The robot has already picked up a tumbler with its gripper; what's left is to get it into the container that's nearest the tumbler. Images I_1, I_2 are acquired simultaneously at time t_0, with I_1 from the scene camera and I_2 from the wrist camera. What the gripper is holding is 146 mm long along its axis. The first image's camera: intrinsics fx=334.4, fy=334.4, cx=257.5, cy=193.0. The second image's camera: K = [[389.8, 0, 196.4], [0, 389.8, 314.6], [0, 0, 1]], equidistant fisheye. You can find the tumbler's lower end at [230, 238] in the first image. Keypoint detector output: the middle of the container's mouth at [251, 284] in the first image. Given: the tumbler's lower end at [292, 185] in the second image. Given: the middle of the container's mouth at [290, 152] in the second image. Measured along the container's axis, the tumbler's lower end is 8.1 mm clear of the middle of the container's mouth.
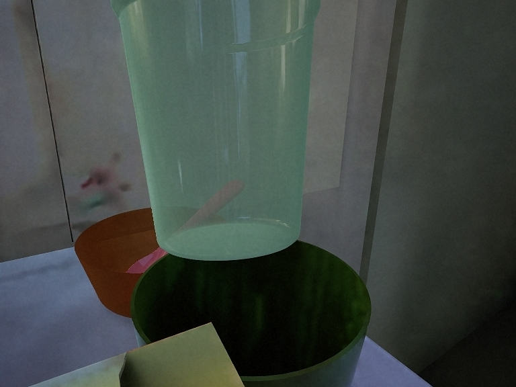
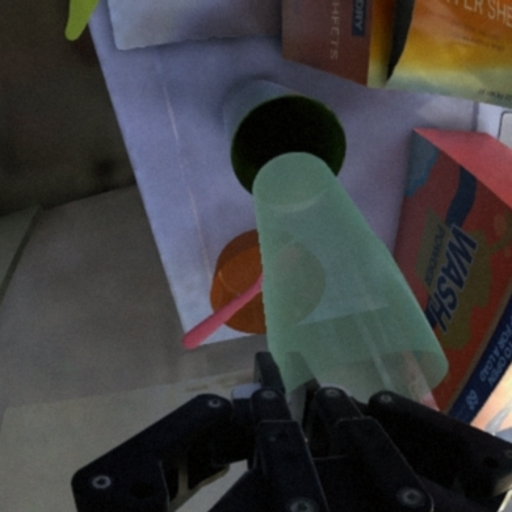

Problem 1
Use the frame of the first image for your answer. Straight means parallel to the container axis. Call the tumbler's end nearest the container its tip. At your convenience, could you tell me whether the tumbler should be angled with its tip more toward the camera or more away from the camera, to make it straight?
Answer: Away
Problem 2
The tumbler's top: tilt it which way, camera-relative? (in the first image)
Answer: Toward the camera.
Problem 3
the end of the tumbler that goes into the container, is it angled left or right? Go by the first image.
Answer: right
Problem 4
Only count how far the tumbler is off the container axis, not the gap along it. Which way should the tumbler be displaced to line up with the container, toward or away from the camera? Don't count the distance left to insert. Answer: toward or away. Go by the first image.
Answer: toward
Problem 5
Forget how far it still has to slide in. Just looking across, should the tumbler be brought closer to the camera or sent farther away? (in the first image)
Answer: closer
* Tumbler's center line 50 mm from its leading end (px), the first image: [223, 104]
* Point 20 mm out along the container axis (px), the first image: [252, 230]
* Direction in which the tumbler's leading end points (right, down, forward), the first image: [0.03, 0.99, 0.15]
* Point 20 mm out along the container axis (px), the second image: [299, 164]
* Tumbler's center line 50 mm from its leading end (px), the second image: [312, 238]
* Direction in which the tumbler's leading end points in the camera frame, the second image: [-0.06, -0.81, 0.58]
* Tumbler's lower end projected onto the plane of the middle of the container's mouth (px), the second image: [289, 180]
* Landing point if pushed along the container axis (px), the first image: [230, 257]
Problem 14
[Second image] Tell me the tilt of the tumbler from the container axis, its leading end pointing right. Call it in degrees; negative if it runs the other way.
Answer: 1
